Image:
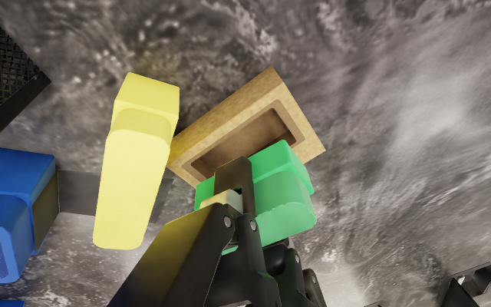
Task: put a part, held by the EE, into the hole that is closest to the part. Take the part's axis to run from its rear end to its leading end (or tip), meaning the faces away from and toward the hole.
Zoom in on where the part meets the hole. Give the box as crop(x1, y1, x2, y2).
crop(160, 80, 340, 260)
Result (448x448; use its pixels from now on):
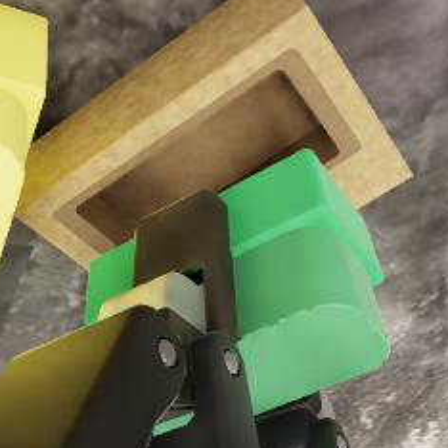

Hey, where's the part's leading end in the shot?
(225, 243)

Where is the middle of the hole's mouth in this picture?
(209, 180)

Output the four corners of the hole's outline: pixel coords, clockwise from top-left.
(72, 209), (280, 66), (342, 153), (151, 273)

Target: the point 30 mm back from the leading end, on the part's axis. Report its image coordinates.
(238, 346)

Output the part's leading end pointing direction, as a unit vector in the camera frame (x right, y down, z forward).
[-0.08, -0.68, 0.73]

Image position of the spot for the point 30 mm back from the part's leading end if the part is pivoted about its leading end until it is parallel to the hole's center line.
(253, 338)

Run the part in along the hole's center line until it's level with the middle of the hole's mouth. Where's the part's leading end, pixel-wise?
(211, 193)

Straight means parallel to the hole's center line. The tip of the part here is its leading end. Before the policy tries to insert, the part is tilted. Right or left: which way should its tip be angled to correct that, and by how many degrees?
Left, 7 degrees

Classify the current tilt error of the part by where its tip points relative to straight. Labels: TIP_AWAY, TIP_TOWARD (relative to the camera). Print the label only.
TIP_TOWARD

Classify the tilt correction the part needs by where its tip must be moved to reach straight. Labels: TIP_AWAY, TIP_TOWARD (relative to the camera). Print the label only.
TIP_AWAY

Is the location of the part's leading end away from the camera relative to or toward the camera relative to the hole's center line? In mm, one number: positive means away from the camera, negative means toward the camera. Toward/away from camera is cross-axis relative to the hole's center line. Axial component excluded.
4.5

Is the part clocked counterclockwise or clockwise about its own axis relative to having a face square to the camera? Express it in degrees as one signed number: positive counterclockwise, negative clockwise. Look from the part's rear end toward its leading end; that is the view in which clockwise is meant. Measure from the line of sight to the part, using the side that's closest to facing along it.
28
